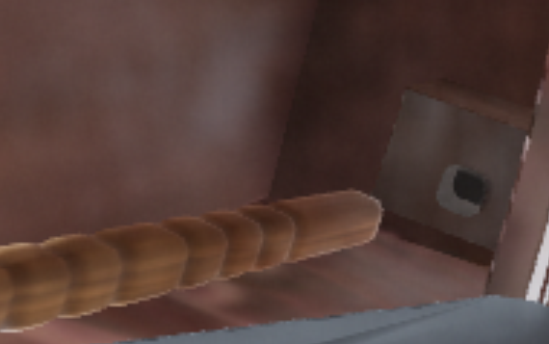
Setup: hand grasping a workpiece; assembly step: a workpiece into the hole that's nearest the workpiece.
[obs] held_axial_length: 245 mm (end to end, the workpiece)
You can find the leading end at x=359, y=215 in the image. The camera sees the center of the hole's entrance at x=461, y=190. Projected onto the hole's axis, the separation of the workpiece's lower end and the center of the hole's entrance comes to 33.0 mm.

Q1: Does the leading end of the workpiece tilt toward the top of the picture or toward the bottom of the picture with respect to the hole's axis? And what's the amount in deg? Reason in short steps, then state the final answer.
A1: Leading end at x=359, y=215
50 mm back along its center line: x=186, y=252
If it were straight, that would be at x=244, y=278
The difference has a component of 22.2 px toward the top of the picture
At about 8.55 px/mm, that's 22.2 / 8.55 = 2.6 mm
Its rear end leans asin(2.6 / 50) = 3° that way, so its leading end points toward the bottom of the picture
Final answer: Down, 3°
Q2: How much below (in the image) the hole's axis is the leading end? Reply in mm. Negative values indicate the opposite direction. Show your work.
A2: Leading end at x=359, y=215, hole at x=461, y=190
Gap along the axis ≈ 33.0 mm
Pushed straight in, it lands at x=411, y=188
Its miss has a component of 1.0 px toward the top of the picture
Scale that way ≈ 5.87 px/mm
Offset = 1.0 / 5.87 = 0.2 mm
Final answer: -0.2
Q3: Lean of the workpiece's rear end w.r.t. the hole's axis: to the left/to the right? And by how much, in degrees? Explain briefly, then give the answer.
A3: Leading end at x=359, y=215
50 mm back along its center line: x=186, y=252
If it were straight, that would be at x=244, y=278
The difference has a component of 59.7 px to the left
At about 8.16 px/mm, that's 59.7 / 8.16 = 7.3 mm
Its rear end leans asin(7.3 / 50) = 8° that way, so its leading end points to the right
Final answer: Left, 8°
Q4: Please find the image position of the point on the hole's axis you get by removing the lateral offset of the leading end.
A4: x=417, y=219
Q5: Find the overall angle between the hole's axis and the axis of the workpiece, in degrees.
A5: 9°
